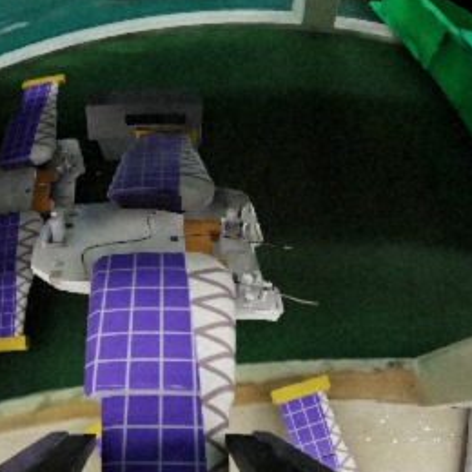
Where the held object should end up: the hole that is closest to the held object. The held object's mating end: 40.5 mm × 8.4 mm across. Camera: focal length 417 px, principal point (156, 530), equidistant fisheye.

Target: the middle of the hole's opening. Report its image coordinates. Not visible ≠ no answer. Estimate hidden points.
(155, 119)
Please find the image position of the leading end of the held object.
(165, 131)
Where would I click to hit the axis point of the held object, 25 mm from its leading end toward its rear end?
(165, 142)
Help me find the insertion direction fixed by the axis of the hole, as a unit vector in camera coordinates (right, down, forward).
[-0.07, -0.98, 0.19]
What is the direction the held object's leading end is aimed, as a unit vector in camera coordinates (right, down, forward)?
[0.01, -0.95, 0.31]
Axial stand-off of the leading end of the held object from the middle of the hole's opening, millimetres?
Hard to tell from this far: about 6 to 41 mm. A closer look would help.
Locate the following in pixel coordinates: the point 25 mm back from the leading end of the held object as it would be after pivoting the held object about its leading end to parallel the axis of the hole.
(169, 146)
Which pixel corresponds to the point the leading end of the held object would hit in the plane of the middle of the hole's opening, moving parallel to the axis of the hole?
(164, 125)
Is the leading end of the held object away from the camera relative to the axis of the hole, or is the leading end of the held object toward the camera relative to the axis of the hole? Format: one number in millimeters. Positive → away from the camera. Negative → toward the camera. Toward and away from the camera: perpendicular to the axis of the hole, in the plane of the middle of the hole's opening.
7.0
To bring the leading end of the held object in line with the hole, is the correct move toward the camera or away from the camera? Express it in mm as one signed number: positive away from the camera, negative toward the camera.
-7.0
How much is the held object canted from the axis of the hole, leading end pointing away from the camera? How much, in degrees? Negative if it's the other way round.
8
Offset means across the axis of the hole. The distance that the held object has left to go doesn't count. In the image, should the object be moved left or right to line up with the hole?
Left
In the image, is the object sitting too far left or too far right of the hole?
Right
